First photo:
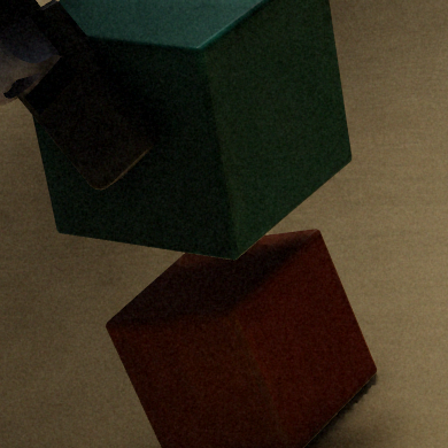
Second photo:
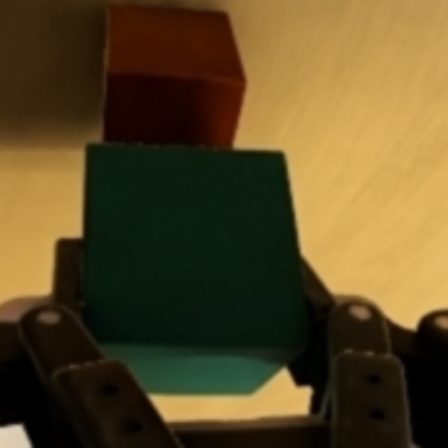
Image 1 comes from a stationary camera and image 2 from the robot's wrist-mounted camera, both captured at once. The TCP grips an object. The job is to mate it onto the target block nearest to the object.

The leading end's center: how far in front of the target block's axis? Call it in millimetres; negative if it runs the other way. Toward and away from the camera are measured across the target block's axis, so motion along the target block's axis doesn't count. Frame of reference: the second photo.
-7.2

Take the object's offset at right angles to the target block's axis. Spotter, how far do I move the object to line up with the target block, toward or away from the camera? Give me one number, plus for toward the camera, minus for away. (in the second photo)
+7.2 mm

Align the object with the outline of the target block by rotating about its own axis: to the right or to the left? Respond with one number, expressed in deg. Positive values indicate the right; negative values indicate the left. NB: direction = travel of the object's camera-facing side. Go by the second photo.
0.2

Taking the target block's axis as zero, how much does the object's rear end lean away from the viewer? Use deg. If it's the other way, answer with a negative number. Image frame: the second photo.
14.3

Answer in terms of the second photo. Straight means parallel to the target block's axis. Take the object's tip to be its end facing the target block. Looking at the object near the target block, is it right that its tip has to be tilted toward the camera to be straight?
No
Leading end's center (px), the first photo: [206, 198]
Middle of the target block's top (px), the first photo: [211, 275]
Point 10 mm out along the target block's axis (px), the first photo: [194, 237]
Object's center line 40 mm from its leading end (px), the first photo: [176, 36]
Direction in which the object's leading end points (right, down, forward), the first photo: [0.15, 0.86, 0.49]
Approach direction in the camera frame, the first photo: [0.37, 0.85, 0.37]
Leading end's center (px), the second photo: [174, 195]
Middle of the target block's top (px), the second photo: [170, 130]
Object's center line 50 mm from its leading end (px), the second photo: [179, 374]
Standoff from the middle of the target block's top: 18.8 mm
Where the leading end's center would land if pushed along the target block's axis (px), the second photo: [171, 149]
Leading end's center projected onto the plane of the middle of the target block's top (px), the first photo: [237, 269]

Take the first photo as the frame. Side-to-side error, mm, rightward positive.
6.0 mm

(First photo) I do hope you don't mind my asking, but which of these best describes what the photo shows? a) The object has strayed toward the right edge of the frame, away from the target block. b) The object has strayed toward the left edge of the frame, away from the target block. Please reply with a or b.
a
